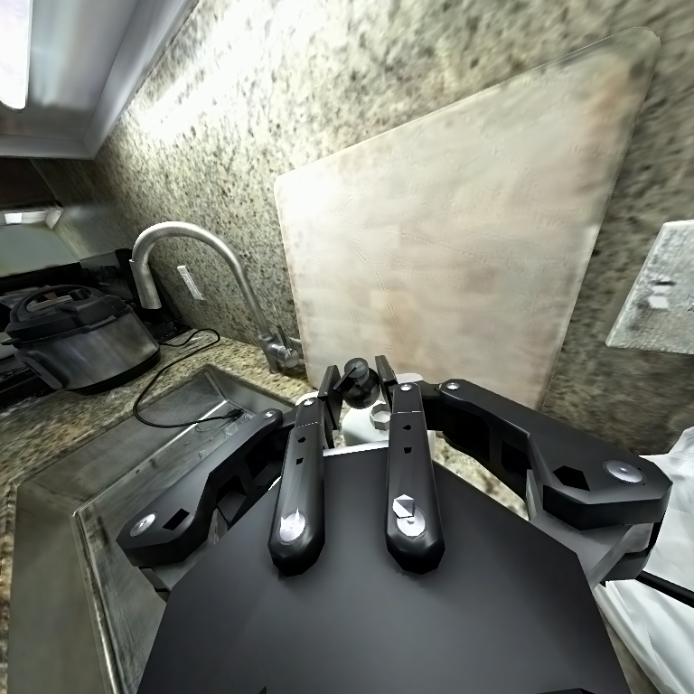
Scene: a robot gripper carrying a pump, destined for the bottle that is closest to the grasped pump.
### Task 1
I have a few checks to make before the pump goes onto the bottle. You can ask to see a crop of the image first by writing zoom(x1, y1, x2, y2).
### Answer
zoom(280, 310, 430, 460)
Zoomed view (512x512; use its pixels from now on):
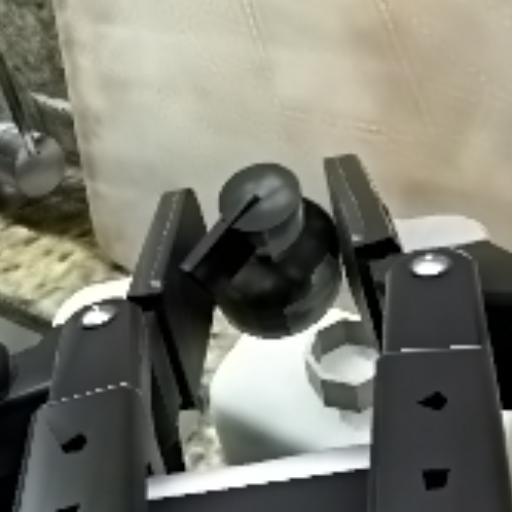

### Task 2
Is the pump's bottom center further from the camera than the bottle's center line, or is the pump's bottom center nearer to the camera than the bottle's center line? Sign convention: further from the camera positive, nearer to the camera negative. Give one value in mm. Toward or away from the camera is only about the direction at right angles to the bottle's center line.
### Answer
-3.2

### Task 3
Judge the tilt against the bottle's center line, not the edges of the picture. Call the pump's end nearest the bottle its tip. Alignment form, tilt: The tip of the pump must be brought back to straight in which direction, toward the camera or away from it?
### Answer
The tip must be brought back 18.3° toward the camera.

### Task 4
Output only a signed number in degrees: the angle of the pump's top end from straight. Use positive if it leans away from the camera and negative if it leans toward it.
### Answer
-18.3

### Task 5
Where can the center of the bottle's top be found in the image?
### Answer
(348, 347)

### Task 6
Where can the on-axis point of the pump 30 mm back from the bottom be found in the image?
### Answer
(258, 196)

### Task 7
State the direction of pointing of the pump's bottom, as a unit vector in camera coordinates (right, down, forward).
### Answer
[0.16, 0.63, 0.76]

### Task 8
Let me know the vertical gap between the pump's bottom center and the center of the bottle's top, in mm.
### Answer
24.9 mm

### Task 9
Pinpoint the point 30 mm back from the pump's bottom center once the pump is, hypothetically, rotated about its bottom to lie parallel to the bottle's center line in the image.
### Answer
(255, 157)

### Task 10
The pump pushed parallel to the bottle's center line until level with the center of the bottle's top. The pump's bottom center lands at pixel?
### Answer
(295, 366)
